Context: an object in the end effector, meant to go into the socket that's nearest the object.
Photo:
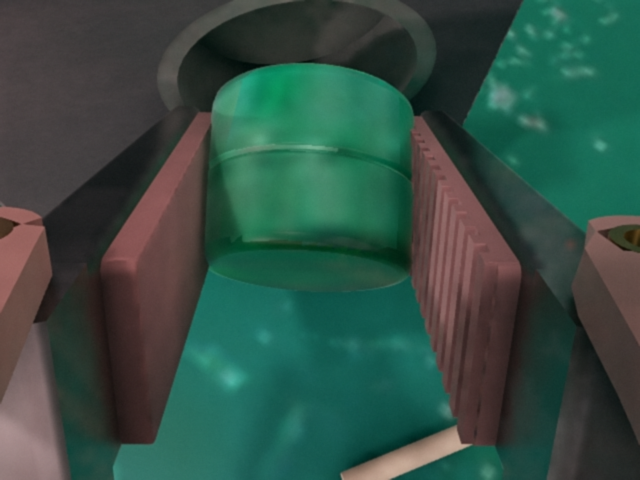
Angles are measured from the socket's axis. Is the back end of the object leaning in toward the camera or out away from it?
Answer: away
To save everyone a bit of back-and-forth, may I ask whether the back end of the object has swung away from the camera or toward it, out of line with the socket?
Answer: Away
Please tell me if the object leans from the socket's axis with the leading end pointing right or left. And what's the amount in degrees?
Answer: Right, 11 deg
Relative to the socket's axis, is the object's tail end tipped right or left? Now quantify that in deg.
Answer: Left, 11 deg
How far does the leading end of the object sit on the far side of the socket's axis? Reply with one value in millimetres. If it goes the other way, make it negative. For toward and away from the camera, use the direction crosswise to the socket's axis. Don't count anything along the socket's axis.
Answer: 3
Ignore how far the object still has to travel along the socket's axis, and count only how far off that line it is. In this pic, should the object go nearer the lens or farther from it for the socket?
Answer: Nearer
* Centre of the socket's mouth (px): x=298, y=79
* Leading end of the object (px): x=313, y=109
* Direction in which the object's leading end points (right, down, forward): [0.06, -0.96, 0.26]
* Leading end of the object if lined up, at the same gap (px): x=302, y=102
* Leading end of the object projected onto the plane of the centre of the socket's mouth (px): x=310, y=87
